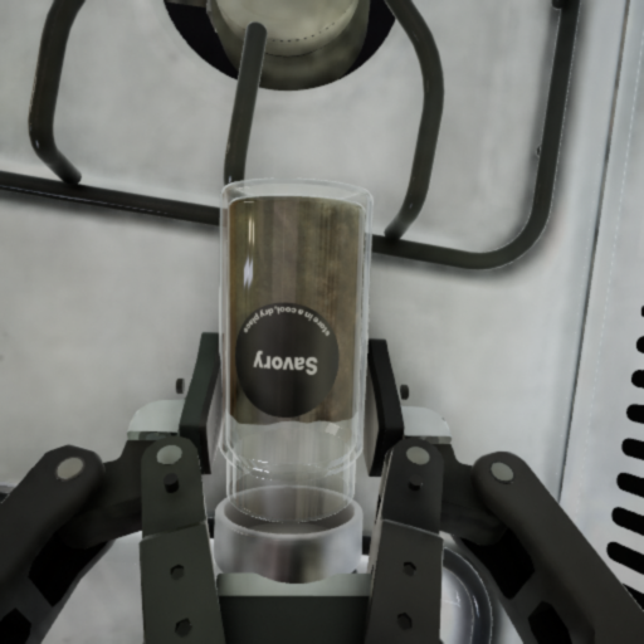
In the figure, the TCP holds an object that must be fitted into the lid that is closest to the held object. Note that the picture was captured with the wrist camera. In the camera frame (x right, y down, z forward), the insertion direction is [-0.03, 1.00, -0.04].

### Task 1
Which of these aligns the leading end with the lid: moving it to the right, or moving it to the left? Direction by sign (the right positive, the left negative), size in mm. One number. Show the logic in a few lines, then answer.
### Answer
Leading end at (291, 488), lid at (289, 506)
Gap along the axis ≈ 5.5 mm
Pushed straight in, it lands at (290, 506)
Its miss has a component of 0.6 px to the right
Scale that way ≈ 3.27 px/mm
Offset = 0.6 / 3.27 = 0.2 mm
So: -0.2
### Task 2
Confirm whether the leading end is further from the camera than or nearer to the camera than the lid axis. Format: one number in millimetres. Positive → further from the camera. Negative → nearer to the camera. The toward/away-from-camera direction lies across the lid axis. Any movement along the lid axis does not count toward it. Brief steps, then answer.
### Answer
Leading end at (291, 488), lid at (289, 506)
Gap along the axis ≈ 5.5 mm
Pushed straight in, it lands at (290, 506)
Its miss has a component of 0.1 px nearer to the camera
Scale that way ≈ 1.17 px/mm
Offset = 0.1 / 1.17 = 0.1 mm
So: -0.1
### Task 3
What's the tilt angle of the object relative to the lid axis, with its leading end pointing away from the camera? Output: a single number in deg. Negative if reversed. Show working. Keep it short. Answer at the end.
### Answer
If it were straight, the object would be seen about 73° from end-on
It's seen about 64° from end-on
Its rear end leans 73 - 64 = 9° nearer to the camera, so its leading end points further from the camera
So: 9
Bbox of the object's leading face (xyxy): [226, 462, 354, 523]
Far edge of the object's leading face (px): (291, 462)
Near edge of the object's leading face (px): (290, 523)
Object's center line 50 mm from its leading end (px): (294, 327)
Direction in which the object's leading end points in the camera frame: [-0.03, 0.99, 0.12]
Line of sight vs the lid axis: 71°
